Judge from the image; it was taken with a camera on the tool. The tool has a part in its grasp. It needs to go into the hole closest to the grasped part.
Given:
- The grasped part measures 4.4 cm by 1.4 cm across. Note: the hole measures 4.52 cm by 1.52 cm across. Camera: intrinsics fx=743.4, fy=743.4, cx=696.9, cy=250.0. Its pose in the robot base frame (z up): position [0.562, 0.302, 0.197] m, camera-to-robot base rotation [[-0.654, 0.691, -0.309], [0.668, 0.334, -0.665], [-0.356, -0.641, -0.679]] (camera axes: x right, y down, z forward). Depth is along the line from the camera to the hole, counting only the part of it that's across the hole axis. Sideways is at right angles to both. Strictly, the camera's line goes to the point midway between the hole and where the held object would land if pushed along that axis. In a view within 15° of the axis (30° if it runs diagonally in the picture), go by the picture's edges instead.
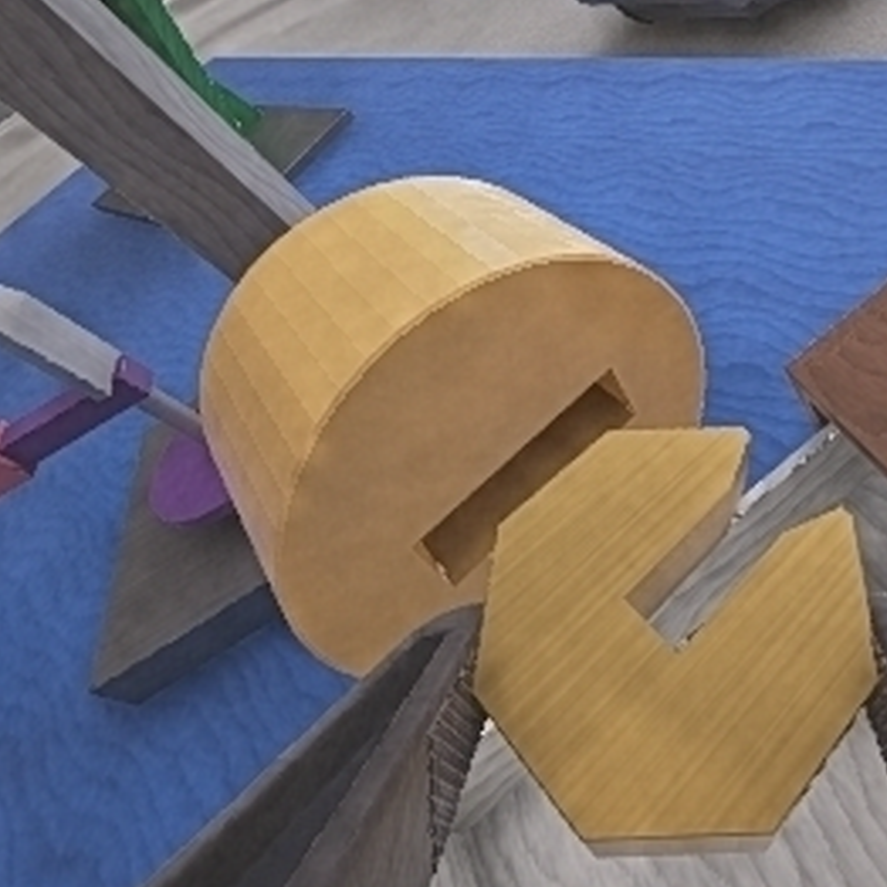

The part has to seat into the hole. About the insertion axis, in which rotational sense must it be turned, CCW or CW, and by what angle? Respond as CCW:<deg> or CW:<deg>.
CCW:8

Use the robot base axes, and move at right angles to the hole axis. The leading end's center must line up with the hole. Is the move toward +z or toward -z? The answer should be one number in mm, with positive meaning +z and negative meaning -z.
-25

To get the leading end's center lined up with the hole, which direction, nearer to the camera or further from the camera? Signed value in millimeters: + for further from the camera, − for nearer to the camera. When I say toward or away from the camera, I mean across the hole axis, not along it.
25

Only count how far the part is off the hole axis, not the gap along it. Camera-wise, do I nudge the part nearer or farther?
farther

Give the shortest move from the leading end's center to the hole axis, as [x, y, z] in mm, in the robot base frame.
[1.6, 0.0, -25.4]

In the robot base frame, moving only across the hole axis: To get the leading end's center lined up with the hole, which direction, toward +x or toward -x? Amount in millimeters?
2 mm +x

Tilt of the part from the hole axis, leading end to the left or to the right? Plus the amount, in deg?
0°

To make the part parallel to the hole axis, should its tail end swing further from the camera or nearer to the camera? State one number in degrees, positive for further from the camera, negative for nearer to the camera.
-14

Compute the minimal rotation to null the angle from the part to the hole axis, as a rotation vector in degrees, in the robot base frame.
[14, 0, 1]

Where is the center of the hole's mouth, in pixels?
[534, 474]

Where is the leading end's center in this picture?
[562, 499]

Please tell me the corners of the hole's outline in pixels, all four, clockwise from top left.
[410, 548], [610, 367], [636, 413], [454, 587]

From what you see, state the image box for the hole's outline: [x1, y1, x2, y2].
[410, 367, 636, 587]

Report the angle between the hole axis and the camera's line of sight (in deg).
48

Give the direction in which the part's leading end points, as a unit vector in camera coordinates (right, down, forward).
[-0.73, -0.49, 0.48]

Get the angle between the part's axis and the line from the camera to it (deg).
65

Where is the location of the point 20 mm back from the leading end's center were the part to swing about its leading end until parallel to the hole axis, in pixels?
[654, 594]

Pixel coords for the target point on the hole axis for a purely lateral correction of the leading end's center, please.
[632, 573]

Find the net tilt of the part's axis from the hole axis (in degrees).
14
